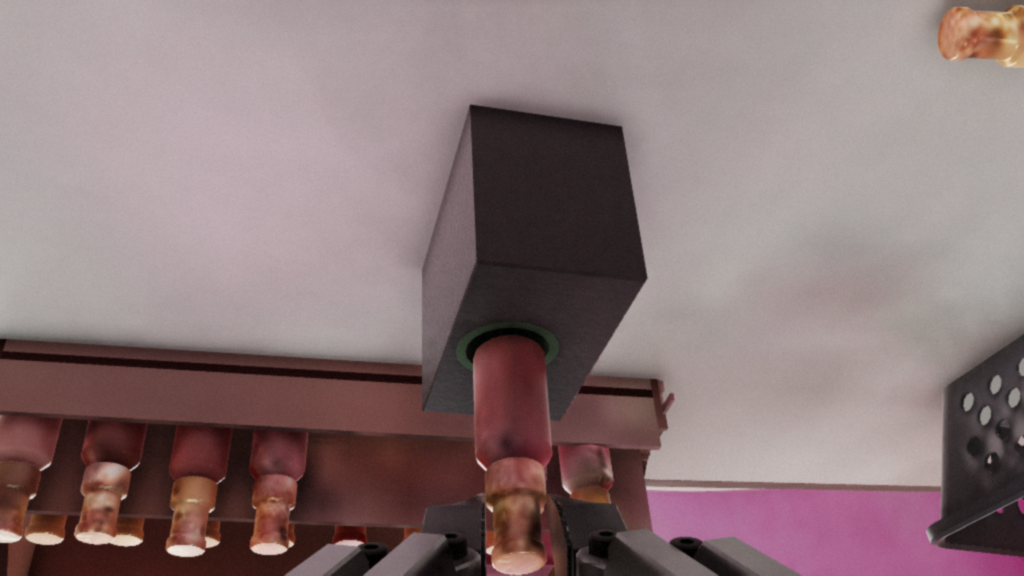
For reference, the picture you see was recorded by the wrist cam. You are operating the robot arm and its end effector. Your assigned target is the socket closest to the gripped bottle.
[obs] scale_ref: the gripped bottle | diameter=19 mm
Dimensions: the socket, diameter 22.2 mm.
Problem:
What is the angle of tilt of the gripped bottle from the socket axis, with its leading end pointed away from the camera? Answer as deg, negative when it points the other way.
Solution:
+3
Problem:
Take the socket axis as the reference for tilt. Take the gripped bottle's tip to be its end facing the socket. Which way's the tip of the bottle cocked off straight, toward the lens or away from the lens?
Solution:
Away
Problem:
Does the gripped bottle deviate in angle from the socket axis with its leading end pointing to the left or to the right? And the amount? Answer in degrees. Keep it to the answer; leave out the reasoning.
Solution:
0 degrees
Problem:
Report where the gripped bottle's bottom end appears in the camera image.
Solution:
(508, 352)
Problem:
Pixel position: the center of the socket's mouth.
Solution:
(507, 350)
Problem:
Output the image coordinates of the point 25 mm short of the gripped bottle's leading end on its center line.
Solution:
(513, 436)
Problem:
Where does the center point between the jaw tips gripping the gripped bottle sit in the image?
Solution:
(516, 502)
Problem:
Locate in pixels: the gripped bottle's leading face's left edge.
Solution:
(473, 354)
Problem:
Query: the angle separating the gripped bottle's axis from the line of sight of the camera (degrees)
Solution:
55
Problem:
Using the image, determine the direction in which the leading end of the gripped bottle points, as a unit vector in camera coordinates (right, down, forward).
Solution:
[-0.05, -0.78, 0.62]
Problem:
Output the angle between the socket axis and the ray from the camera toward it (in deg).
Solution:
58
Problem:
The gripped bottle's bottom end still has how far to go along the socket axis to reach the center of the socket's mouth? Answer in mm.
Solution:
1.8 mm
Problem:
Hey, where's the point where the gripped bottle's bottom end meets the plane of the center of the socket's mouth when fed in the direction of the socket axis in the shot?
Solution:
(508, 347)
